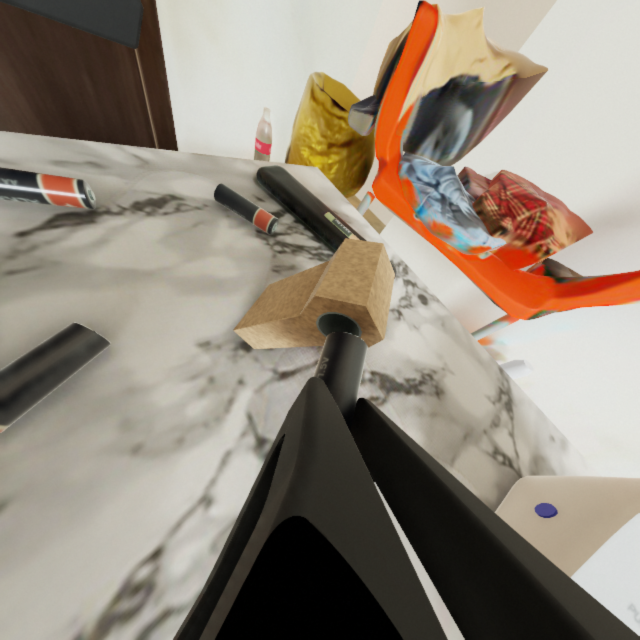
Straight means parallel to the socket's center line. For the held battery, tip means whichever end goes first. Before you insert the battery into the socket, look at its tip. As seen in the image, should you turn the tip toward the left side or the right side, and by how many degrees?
The right side, 2 degrees
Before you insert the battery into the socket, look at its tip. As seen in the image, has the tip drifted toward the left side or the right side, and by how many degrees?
The left side, 2 degrees
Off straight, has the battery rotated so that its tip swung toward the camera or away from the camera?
Toward the camera
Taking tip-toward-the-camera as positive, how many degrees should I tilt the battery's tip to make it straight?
-8 degrees
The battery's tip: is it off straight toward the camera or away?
Toward, by 8°.
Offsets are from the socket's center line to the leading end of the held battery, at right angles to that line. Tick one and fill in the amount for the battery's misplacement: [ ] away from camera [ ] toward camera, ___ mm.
Toward camera, 2 mm
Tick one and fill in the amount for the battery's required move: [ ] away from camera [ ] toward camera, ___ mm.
Away from camera, 2 mm
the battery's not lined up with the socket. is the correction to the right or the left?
to the left
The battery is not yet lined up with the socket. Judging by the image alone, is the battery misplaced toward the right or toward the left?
Toward the right
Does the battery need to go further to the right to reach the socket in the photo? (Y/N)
N
